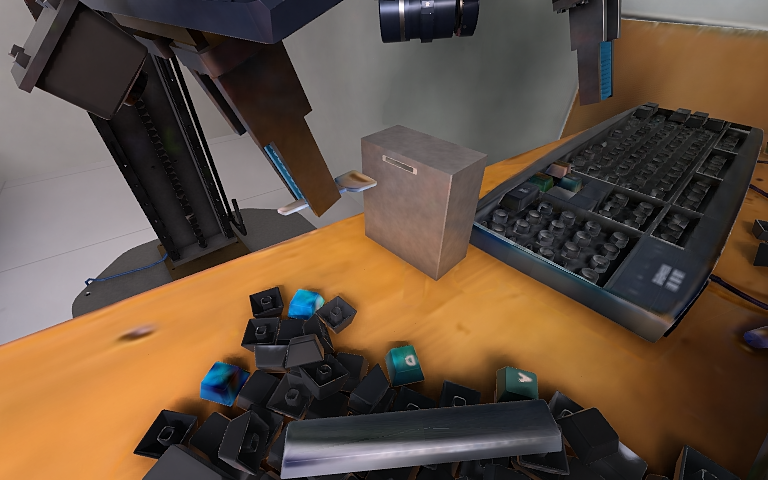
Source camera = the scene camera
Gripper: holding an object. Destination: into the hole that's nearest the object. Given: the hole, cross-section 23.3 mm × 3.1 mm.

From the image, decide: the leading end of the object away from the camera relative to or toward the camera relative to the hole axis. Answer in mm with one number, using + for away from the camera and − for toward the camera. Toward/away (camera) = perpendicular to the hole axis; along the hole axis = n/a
+11.0
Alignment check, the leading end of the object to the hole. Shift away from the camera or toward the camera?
toward
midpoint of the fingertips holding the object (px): [318, 198]
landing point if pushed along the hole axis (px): [387, 166]
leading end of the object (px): [366, 176]
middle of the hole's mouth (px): [399, 164]
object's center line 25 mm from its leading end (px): [333, 189]
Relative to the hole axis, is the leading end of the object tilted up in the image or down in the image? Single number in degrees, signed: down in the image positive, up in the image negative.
+1.4
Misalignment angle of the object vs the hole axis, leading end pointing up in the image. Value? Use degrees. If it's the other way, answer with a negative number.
-1.4
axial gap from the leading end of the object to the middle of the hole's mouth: 18.6 mm
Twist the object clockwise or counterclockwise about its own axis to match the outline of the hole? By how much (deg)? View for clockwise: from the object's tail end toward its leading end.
0.1° clockwise
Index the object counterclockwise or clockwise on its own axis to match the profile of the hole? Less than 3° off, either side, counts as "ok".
ok
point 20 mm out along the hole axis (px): [375, 175]
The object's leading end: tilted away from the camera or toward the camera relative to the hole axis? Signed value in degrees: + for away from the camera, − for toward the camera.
+2.0
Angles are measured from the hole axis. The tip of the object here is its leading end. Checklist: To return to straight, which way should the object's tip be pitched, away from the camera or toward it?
The tip should be pitched 2.0° toward the camera.
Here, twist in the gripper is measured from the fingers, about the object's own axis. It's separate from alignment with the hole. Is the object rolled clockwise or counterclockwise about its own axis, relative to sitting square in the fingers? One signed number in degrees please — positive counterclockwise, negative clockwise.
-0.2
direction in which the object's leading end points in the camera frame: [0.69, -0.42, 0.59]
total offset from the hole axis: 11.1 mm
